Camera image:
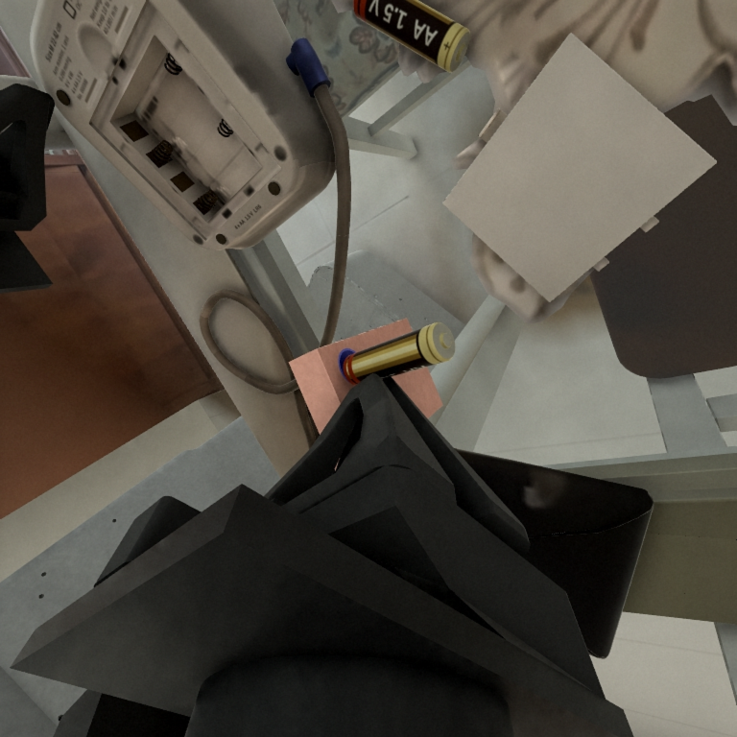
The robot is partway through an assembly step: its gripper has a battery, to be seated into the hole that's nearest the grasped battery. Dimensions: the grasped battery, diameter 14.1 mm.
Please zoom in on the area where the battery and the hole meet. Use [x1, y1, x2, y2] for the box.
[300, 300, 490, 490]
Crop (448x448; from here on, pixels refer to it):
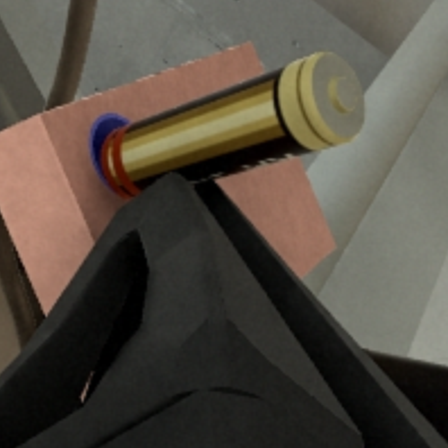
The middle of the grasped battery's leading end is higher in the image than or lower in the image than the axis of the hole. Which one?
lower
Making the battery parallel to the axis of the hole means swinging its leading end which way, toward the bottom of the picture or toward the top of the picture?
down
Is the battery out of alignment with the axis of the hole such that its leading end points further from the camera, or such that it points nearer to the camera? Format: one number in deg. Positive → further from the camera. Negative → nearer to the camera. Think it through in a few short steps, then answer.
Leading end at (127, 165)
50 mm back along its center line: (346, 93)
If it were straight, that would be at (362, 73)
The difference has a component of 19.4 px nearer to the camera
At about 2.73 px/mm, that's 19.4 / 2.73 = 7.1 mm
Its tail end leans asin(7.1 / 50) = 8° that way, so its leading end points further from the camera
Answer: 8
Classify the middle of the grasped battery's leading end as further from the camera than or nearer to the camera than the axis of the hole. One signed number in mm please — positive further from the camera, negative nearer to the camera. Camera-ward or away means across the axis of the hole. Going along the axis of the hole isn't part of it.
-3.2
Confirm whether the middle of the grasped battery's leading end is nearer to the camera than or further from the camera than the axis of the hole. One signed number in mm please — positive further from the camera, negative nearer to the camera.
-3.2
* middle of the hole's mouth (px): (121, 155)
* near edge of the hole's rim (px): (97, 164)
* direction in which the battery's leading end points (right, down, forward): [-0.67, 0.22, 0.71]
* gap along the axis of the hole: 3.2 mm
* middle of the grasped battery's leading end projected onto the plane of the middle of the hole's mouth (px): (115, 169)
